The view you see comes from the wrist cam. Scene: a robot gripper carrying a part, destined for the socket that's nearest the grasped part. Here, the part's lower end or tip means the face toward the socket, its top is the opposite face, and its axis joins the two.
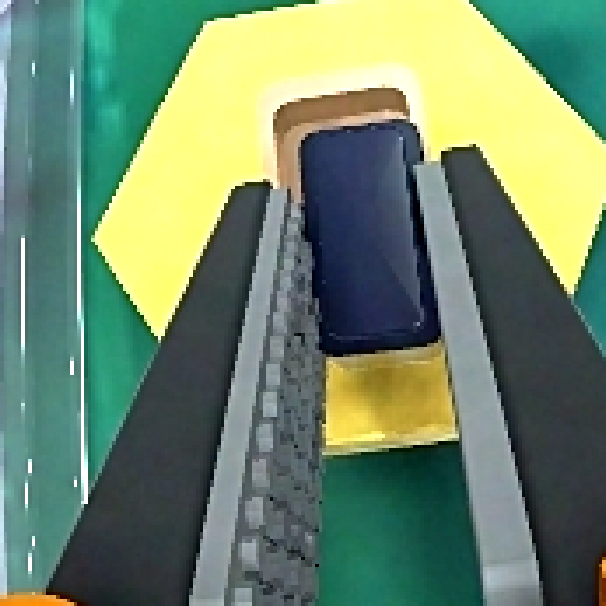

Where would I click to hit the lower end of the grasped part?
[378, 259]
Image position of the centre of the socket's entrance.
[351, 200]
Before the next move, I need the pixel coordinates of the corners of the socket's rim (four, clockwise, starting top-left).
[270, 103], [404, 82], [440, 307], [292, 328]
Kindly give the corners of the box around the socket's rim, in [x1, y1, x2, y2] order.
[270, 82, 440, 328]
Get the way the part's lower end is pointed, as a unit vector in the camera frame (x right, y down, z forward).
[0.16, 0.40, 0.90]
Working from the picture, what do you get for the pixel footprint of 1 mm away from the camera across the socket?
7.4
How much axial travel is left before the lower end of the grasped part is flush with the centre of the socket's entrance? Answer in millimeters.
1.4 mm
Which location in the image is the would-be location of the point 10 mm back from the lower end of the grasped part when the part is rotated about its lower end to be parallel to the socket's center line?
[371, 235]
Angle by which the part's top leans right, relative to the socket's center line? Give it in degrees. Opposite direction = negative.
-1
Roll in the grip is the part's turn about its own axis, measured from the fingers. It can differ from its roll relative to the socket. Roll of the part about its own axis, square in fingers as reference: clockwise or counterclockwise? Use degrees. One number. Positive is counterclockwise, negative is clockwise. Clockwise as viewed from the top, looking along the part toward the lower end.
-2
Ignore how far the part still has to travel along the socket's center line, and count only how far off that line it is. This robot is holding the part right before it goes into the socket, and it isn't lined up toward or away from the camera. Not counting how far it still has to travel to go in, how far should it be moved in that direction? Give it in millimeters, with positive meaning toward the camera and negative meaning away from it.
-8.9 mm
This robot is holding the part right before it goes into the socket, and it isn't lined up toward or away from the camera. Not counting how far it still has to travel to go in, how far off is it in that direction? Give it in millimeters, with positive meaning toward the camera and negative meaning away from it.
+8.9 mm
